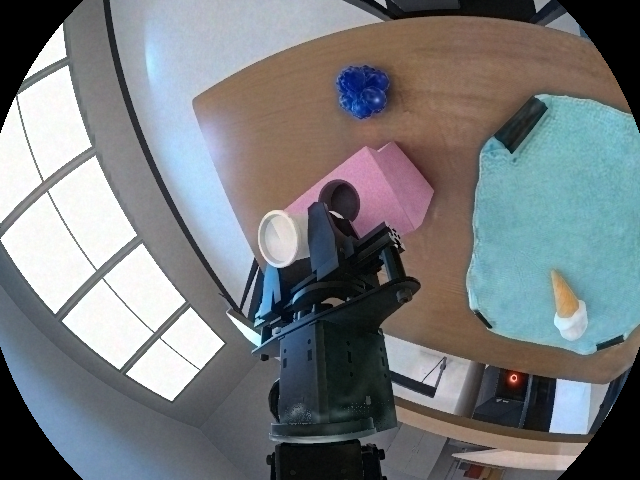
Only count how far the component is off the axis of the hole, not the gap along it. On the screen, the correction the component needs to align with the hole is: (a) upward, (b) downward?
(a) upward
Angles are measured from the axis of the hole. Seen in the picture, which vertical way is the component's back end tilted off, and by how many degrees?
Up, 6.2°
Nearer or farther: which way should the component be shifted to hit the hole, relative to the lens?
Nearer
